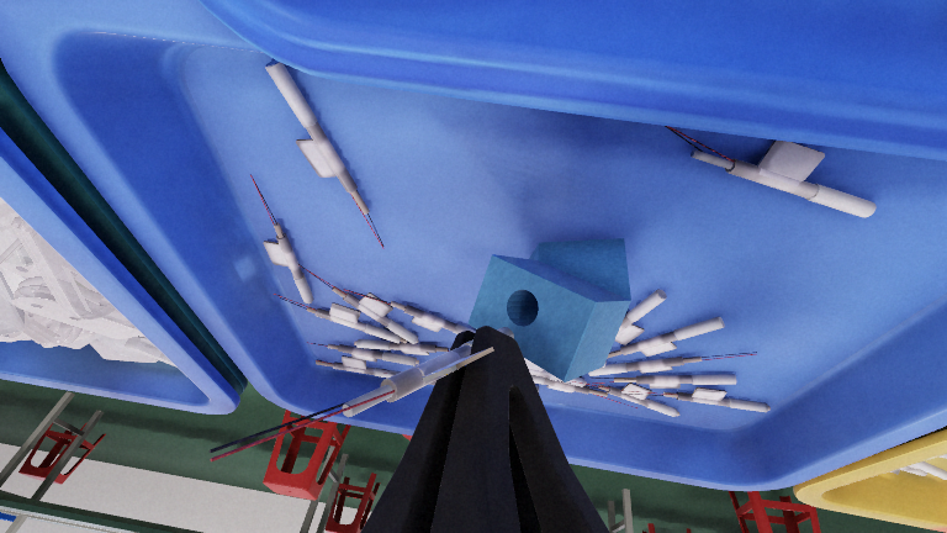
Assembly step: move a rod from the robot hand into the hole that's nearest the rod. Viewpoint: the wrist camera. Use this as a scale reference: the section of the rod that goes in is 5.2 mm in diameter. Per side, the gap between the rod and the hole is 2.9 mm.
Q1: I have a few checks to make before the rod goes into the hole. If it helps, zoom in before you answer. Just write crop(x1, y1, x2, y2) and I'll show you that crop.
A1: crop(410, 270, 550, 410)
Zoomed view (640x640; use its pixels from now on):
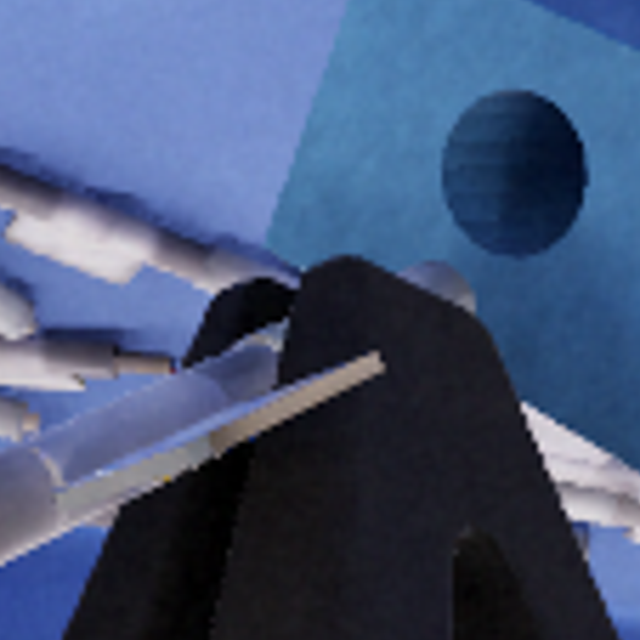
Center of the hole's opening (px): (512, 173)
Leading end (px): (439, 301)
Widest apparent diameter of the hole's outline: 170 px
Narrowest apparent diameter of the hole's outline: 145 px
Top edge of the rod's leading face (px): (431, 259)
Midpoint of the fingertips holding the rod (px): (350, 293)
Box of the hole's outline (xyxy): [441, 89, 586, 258]
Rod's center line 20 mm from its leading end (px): (265, 381)
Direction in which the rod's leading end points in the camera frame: [0.53, -0.07, 0.85]
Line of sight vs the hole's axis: 30 degrees
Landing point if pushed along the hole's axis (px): (512, 289)
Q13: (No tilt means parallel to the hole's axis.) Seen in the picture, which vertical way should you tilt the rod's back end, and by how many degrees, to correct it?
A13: Up, 8°
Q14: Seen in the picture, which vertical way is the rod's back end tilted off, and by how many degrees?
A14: Down, 8°
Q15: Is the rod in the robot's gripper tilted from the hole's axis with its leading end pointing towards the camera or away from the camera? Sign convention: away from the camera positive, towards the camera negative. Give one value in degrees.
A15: 3
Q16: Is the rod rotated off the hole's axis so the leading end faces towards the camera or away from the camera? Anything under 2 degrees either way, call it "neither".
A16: Away
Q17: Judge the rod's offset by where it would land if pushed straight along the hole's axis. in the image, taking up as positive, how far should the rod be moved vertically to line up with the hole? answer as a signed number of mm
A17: +7.6 mm
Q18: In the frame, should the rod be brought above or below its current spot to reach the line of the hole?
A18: Above
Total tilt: 8 degrees
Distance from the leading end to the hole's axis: 0.77 cm
